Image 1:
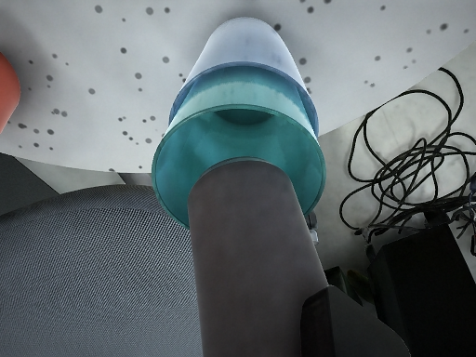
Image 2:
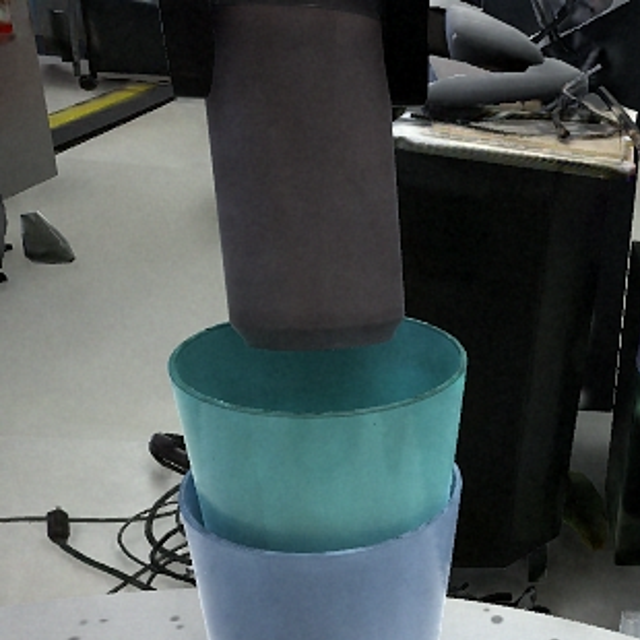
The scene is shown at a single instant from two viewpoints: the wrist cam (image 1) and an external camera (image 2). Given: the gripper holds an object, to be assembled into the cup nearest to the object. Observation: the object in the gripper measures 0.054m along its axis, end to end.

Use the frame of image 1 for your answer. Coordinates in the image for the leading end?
(238, 188)

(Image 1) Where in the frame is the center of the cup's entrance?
(238, 182)

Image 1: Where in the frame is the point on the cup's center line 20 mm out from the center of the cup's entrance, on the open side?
(236, 236)

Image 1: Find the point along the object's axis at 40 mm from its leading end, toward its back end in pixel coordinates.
(272, 338)

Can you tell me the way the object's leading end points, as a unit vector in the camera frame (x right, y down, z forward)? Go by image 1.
[-0.17, -0.72, 0.67]

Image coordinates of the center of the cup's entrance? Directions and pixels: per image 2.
(324, 356)

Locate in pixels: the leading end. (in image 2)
(321, 340)

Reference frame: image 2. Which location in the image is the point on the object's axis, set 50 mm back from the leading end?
(294, 25)

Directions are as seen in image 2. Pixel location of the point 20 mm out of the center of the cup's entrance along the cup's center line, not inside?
(319, 243)

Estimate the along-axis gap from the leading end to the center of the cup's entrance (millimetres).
3.2 mm

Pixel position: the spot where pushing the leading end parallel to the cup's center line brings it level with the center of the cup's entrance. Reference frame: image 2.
(322, 357)

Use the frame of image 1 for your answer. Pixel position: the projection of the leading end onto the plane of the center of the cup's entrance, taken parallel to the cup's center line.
(238, 181)

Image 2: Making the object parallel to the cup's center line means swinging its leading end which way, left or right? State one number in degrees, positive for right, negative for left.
-2

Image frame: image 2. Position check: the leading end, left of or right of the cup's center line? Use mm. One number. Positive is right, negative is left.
-0.4

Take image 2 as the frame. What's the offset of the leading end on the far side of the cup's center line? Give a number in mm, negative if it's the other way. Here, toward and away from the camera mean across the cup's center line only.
-0.4

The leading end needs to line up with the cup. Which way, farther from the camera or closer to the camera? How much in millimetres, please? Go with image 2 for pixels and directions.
Farther, 0.4 mm

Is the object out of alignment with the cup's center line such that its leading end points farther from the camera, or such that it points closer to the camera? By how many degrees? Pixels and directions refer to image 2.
Closer, 14 degrees

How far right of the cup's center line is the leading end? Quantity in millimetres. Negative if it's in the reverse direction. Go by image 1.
0.0
